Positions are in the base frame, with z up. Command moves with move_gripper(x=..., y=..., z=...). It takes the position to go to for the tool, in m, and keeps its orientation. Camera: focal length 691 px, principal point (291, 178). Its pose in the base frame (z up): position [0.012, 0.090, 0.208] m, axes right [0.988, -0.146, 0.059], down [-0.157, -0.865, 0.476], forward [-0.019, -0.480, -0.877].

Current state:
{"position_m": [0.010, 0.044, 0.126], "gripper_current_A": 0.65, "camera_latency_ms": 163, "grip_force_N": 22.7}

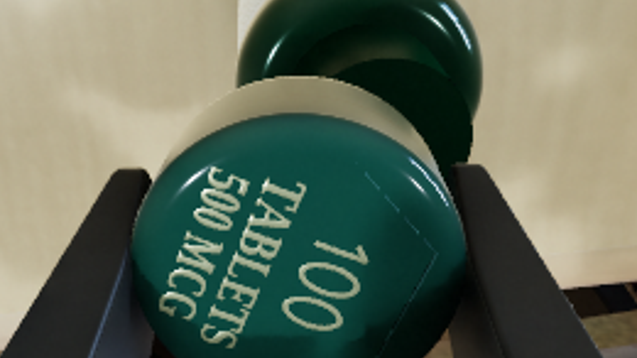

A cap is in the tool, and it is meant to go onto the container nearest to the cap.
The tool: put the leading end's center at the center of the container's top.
move_gripper(x=0.025, y=0.041, z=0.104)
